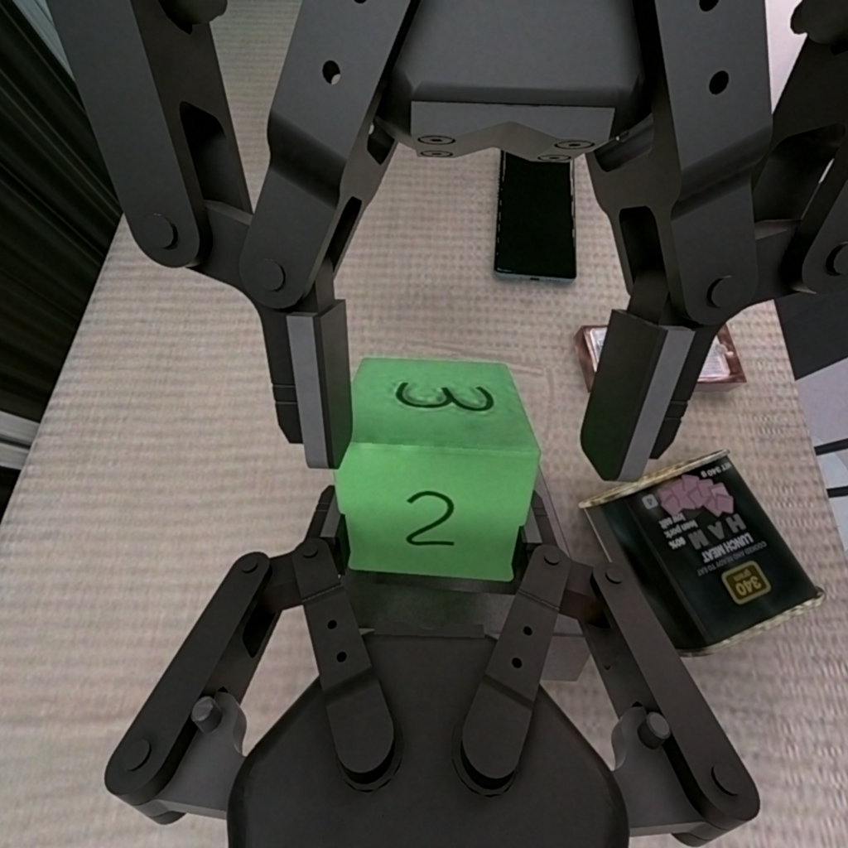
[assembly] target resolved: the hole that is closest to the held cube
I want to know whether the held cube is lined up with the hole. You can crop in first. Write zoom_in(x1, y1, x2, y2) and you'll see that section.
zoom_in(240, 300, 610, 670)
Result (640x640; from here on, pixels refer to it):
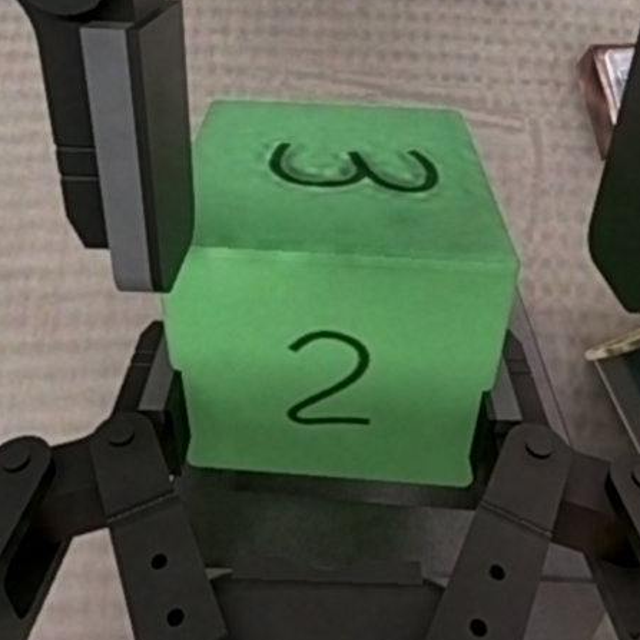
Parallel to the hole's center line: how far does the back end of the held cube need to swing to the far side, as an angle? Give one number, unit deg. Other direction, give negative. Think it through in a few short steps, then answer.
Leading end at (328, 370)
50 mm back along its center line: (332, 228)
If it were straight, that would be at (331, 230)
The difference has a component of 1.5 px to the far side
At about 2.31 px/mm, that's 1.5 / 2.31 = 0.6 mm
Its back end leans asin(0.6 / 50) = 1° that way, so its leading end points to the near side
=> -1
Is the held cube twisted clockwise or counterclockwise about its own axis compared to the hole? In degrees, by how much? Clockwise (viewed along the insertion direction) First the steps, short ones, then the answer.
Across its leading end, its midline runs from (207, 367) to (450, 373)
Matched to the hole, that would run from (208, 366) to (450, 374)
So it's rolled about 1° counterclockwise
=> 1° counterclockwise
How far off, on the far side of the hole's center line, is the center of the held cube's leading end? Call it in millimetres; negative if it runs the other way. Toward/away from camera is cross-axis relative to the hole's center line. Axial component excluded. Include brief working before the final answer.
Leading end at (328, 370), hole at (354, 389)
Gap along the axis ≈ 15.7 mm
Pushed straight in, it lands at (327, 406)
Its miss has a component of 17.7 px to the near side
Scale that way ≈ 2.56 px/mm
Offset = 17.7 / 2.56 = 6.9 mm
=> -6.9
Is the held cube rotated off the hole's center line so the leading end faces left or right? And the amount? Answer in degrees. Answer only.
0°
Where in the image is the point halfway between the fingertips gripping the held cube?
(330, 330)
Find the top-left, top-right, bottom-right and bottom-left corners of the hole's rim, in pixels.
(252, 303), (456, 308), (499, 511), (216, 500)
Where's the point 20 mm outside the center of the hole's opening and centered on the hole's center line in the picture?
(357, 343)
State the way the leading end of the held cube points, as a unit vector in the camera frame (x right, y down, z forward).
[-0.01, 0.84, 0.54]
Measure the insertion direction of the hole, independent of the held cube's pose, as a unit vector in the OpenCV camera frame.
[0.00, 0.83, 0.55]
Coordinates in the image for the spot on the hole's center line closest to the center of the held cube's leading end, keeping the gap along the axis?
(356, 354)
